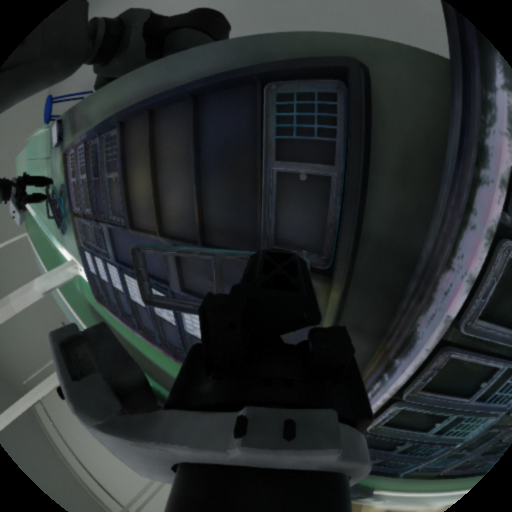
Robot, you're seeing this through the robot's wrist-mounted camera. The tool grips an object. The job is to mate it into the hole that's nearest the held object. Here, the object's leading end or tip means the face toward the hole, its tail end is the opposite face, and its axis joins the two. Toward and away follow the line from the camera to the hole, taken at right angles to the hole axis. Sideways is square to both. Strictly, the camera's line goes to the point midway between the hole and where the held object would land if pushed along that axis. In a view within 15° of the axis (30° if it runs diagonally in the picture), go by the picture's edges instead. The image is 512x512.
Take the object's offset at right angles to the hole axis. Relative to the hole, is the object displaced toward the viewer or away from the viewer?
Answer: Toward the viewer
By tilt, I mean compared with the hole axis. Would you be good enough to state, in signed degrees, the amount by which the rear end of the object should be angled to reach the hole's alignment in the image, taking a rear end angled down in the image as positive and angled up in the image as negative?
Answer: -13°
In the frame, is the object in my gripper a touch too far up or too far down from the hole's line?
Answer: up
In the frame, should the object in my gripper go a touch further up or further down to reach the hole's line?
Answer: down
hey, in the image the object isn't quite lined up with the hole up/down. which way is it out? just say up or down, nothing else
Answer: up
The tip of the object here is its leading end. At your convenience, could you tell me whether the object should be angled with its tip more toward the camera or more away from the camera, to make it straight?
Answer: Toward
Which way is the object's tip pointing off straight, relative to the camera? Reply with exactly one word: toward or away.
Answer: away
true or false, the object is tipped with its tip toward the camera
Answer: false
